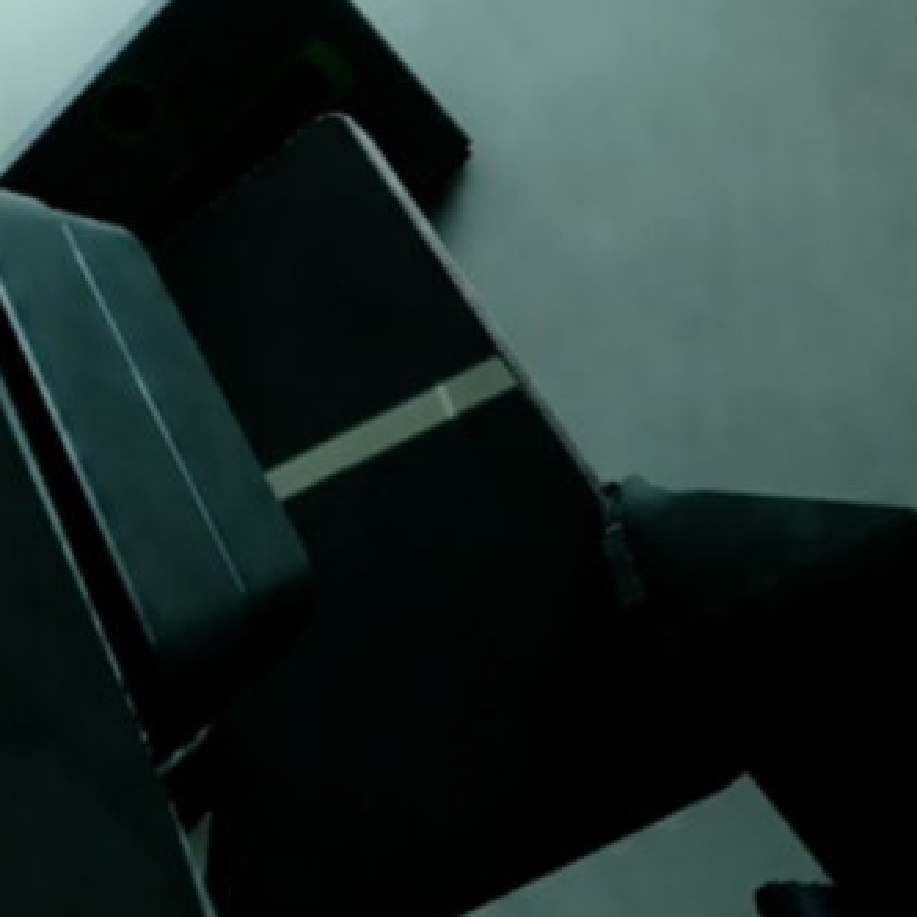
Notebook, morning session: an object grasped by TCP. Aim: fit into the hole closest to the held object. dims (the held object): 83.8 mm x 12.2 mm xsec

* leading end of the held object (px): (222, 210)
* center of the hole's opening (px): (209, 182)
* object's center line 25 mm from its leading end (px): (253, 280)
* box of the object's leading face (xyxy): [103, 107, 346, 300]
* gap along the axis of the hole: 18 mm
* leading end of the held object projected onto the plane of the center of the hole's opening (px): (210, 182)
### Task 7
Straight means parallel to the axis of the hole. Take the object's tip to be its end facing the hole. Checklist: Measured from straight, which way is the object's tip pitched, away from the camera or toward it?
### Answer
The tip is pitched 22° toward the camera.
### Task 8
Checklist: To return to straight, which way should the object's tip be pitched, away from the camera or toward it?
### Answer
The tip should be pitched 22° away from the camera.
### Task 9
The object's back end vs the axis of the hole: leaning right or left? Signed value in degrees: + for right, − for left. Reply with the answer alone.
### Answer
+1
